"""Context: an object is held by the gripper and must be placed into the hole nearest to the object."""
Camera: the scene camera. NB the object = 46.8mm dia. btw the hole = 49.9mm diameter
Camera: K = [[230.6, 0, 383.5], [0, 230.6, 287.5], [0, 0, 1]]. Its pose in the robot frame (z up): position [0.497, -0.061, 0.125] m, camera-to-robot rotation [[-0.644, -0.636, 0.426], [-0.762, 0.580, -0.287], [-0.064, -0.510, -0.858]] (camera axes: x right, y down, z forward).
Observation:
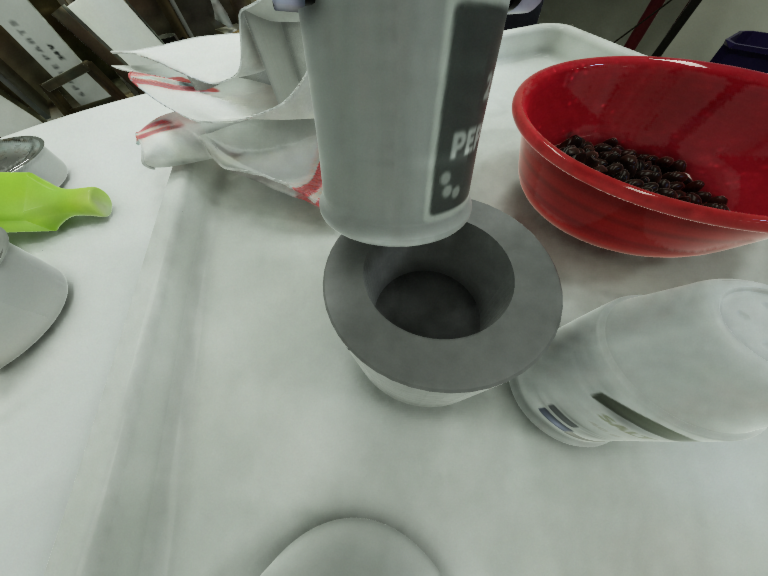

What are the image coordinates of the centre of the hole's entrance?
(436,267)
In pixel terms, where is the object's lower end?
(394,203)
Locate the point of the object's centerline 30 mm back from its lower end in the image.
(399,77)
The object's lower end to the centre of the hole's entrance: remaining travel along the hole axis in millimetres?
14.8 mm
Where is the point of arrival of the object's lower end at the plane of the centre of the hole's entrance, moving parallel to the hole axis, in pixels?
(395,236)
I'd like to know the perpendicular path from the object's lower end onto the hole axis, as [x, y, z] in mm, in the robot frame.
[-20.2, -0.4, 0.0]
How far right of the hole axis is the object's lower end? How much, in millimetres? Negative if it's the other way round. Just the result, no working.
-15.1
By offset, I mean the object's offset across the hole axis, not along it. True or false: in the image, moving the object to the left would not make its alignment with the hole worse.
False
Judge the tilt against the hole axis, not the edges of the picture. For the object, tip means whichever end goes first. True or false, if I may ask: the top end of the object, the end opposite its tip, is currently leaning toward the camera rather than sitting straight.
False
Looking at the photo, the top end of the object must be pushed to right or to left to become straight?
left
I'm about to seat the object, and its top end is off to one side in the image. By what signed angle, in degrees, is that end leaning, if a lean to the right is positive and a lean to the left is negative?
2°
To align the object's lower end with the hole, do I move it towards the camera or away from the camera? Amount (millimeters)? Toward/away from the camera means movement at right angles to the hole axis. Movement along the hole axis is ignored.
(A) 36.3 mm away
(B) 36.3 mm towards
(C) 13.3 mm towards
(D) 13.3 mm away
C
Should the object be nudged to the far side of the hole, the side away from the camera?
No
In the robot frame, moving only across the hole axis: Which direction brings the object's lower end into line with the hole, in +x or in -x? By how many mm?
-x, 20.2 mm
